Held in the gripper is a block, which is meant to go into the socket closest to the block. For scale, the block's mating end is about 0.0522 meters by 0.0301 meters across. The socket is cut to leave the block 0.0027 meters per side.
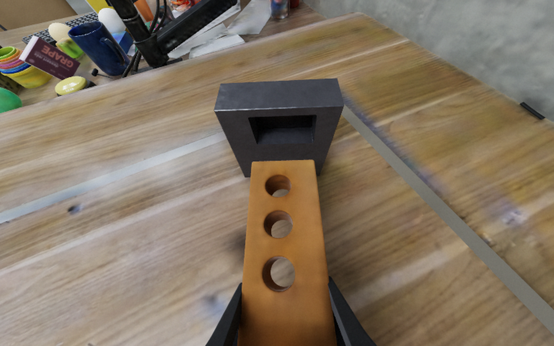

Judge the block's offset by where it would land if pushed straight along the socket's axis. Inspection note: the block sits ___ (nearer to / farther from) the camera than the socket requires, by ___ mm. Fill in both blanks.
Farther from, 13.5 mm
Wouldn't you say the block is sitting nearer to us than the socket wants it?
No
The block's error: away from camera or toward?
Away from the camera.
